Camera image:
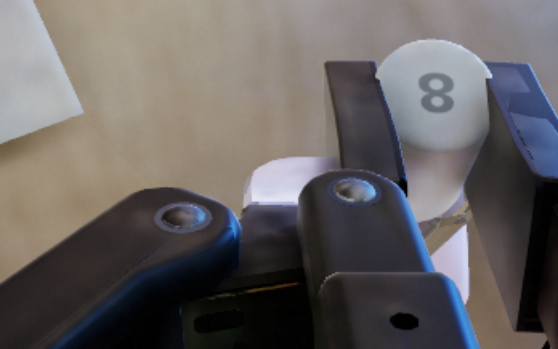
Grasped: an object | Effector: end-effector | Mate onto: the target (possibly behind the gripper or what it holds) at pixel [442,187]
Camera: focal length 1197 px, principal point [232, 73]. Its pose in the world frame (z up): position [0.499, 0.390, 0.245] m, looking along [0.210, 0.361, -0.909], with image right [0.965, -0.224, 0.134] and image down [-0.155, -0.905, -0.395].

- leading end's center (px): [407, 168]
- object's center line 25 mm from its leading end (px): [433, 100]
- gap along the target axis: 6.5 mm
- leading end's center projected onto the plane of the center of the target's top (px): [397, 181]
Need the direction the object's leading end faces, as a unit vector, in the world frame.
[0.11, -0.08, -0.99]
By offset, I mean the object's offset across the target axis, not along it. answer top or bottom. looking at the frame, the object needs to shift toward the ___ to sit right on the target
bottom
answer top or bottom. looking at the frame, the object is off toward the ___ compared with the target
top
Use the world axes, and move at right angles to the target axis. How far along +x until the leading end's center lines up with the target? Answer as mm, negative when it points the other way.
7.1
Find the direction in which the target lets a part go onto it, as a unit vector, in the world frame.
[0.00, 0.00, -1.00]
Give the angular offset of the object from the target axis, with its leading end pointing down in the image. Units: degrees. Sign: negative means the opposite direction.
3
